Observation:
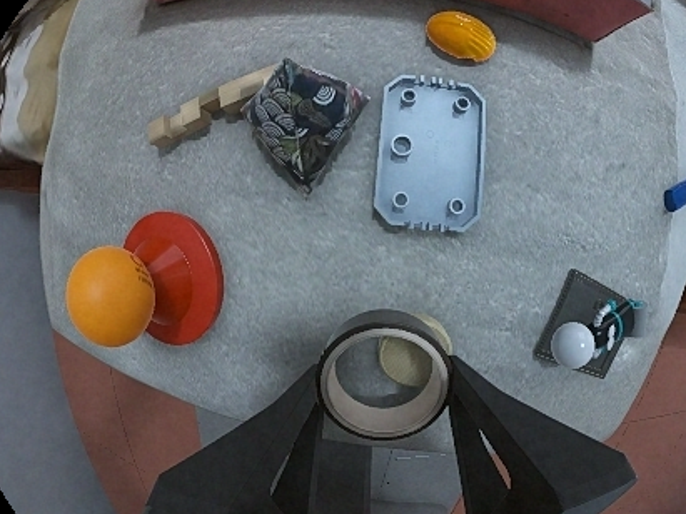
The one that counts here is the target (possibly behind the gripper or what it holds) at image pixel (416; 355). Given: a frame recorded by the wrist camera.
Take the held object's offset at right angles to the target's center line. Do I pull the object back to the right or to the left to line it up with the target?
right

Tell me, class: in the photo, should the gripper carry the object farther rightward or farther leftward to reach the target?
It should carry it farther rightward.

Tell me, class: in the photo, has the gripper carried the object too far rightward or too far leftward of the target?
It has carried it too far leftward.
